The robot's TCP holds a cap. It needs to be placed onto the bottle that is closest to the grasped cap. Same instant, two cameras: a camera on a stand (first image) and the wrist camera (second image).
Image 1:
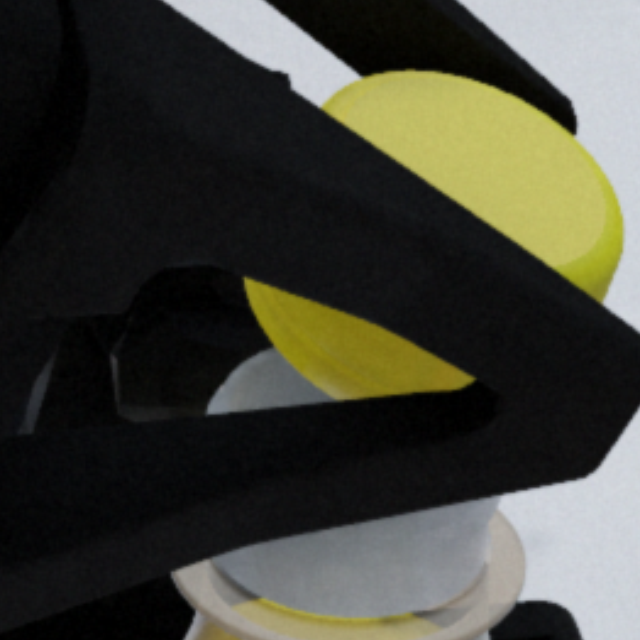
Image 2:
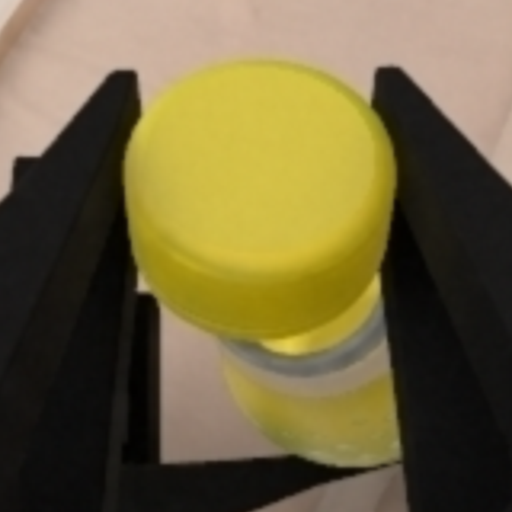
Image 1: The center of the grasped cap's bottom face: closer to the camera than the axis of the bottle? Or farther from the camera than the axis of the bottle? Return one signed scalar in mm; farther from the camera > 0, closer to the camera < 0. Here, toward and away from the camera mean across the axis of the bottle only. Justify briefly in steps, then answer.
Image 1: leading end at (404, 320), bottle at (357, 405)
Image 2: leading end at (258, 230), bottle at (295, 273)
Let g be the gap along the axis, d the offset away from image 1's camera, and s the offset to the right in image 1
s ≈ 3.7 mm
In image 1 it looks 7.9 mm out along the axis: 0.85 g + 0.52 d = 7.9
In image 2 it looks 7.1 mm out along the axis: 0.25 g + 0.8 d + 0.54 s = 7.1
Solving: g = 6.7 mm, d = 4.3 mm
=> 4.3
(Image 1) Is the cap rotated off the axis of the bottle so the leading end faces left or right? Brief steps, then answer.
Leading end at (404, 320)
10 mm back along its center line: (443, 238)
If it were straight, that would be at (411, 222)
The difference has a component of 33.1 px right
At about 11.3 px/mm, that's 33.1 / 11.3 = 2.9 mm
Its back end leans asin(2.9 / 10) = 17° that way, so its leading end points left
=> left
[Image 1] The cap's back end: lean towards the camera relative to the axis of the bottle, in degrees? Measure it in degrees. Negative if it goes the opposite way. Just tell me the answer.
9
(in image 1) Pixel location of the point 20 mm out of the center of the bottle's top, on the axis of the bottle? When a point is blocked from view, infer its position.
(370, 210)
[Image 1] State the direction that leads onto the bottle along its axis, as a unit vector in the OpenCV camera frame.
[-0.07, 0.87, 0.49]
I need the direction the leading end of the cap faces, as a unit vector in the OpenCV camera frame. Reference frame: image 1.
[-0.36, 0.73, 0.58]
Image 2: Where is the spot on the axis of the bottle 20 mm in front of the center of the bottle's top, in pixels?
(263, 241)
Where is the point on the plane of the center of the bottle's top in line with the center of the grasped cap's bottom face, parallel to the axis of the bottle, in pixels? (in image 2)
(269, 241)
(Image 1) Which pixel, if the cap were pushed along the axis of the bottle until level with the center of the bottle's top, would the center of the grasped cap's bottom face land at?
(400, 382)
